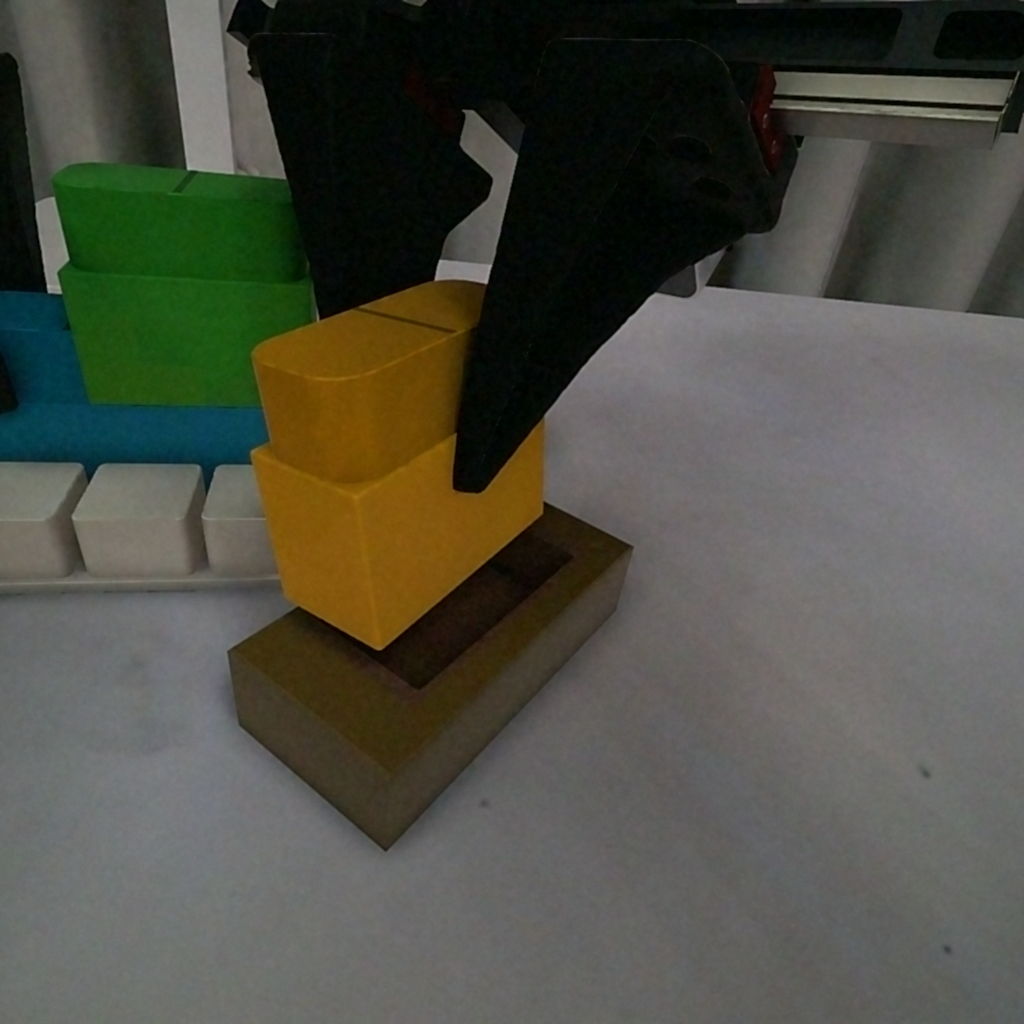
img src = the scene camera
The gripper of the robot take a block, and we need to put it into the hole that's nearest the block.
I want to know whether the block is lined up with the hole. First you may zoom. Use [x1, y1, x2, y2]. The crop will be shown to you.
[150, 230, 750, 830]
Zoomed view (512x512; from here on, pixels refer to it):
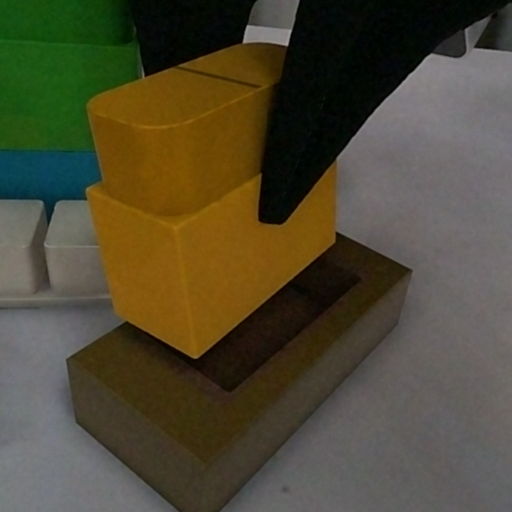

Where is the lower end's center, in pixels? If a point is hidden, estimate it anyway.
[234, 275]

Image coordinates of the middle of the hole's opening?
[262, 303]

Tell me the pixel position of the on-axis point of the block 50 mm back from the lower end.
[218, 107]

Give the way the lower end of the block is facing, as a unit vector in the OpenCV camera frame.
[0.01, 0.83, 0.56]

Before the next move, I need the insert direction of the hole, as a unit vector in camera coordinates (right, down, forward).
[-0.12, 0.81, 0.57]

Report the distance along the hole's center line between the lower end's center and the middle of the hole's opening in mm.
11 mm

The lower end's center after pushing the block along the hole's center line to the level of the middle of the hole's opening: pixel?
[232, 303]

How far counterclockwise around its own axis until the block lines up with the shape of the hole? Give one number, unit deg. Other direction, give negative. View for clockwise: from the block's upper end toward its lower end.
-1

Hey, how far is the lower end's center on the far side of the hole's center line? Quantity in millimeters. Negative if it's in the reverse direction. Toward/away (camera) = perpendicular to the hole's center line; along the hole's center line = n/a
-1

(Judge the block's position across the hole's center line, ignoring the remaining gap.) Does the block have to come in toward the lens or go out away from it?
out

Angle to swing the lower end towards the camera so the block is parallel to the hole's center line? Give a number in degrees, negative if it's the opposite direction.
-2

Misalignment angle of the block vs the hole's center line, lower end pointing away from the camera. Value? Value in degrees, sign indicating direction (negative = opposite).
-2

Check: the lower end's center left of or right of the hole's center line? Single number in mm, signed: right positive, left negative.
-9

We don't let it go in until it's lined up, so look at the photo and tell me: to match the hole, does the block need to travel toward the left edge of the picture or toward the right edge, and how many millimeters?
Toward the right edge, 9 mm

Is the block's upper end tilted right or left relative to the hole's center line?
left
